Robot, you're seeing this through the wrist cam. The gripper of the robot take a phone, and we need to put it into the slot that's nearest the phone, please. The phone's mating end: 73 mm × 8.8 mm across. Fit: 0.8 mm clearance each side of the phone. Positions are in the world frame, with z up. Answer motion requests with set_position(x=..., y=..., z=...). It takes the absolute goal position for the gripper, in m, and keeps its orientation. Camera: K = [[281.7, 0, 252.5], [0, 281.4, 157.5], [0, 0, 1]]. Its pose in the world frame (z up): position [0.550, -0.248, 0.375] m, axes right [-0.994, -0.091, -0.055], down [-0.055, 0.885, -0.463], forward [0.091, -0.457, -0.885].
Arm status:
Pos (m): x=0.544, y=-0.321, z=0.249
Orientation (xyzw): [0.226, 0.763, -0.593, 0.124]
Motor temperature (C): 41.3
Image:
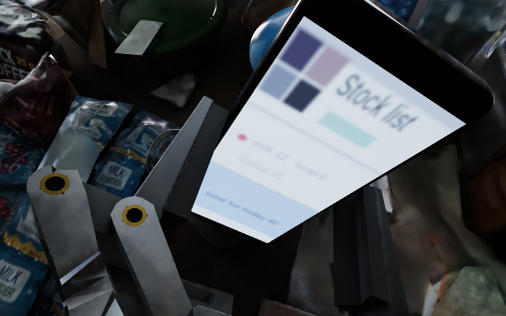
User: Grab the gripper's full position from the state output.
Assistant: x=0.544, y=-0.321, z=0.249

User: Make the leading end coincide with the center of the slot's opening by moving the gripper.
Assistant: set_position(x=0.592, y=-0.279, z=0.168)
